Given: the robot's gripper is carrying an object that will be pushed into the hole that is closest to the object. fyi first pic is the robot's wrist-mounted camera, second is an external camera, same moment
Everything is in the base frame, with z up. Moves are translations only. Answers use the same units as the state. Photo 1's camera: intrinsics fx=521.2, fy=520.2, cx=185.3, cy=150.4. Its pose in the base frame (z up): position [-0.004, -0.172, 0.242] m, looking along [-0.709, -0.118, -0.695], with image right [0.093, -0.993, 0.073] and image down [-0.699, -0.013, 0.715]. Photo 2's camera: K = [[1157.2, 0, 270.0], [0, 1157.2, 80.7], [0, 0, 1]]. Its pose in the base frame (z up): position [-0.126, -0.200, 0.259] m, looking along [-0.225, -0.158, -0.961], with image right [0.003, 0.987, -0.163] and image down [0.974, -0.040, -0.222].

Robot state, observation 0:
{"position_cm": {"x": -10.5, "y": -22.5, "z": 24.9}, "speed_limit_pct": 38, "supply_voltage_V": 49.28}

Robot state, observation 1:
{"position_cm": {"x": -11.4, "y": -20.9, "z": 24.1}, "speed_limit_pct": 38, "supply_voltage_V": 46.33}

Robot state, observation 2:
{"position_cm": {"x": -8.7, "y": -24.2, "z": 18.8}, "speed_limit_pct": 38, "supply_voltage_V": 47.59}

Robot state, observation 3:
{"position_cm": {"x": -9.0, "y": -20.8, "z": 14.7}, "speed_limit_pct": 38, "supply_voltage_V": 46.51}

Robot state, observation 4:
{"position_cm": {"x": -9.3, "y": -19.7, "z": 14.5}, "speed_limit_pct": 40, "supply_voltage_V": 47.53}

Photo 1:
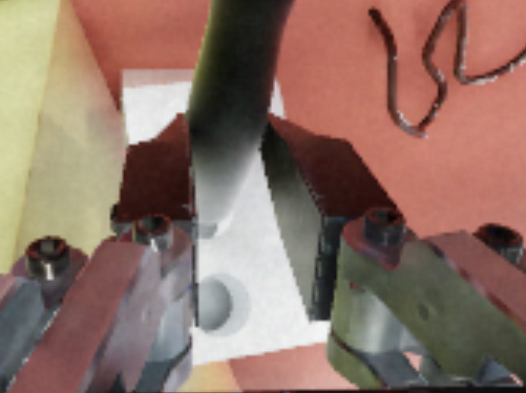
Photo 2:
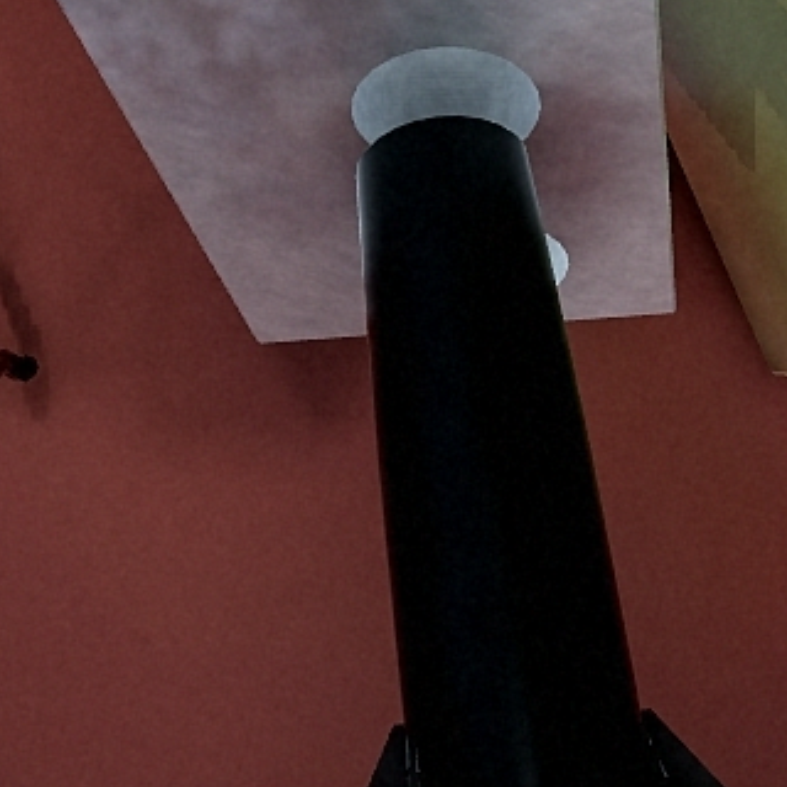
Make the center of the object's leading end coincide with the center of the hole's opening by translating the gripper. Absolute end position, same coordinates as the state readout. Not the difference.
{"x": -9.9, "y": -19.6, "z": 14.5}
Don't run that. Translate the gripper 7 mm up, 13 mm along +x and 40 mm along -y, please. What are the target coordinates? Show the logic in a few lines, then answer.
Now at {"x": -9.3, "y": -19.7, "z": 14.5}
Move by {"x": 1.3, "y": -4.0, "z": 0.7}
x: -9.3 + 1.3 = -8.0
y: -19.7 - 4.0 = -23.7
z: 14.5 + 0.7 = 15.2
So: {"x": -8.0, "y": -23.7, "z": 15.2}
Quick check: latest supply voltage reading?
47.53 V
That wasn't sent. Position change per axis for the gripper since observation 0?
{"x": 1.2, "y": 2.8, "z": -10.4}
